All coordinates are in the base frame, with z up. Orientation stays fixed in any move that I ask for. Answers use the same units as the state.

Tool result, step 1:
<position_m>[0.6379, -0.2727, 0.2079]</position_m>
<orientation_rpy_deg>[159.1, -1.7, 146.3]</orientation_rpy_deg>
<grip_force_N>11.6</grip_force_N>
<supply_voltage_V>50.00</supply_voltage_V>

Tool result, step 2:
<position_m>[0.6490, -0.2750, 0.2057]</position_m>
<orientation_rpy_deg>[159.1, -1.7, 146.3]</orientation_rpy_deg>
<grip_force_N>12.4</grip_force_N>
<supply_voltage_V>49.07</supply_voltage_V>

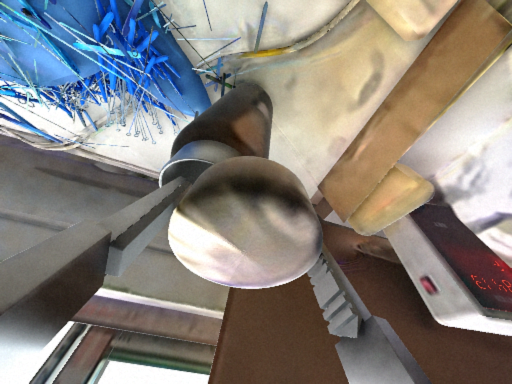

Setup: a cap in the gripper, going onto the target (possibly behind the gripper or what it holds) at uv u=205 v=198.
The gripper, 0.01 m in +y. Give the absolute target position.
[0.6490, -0.2650, 0.2057]
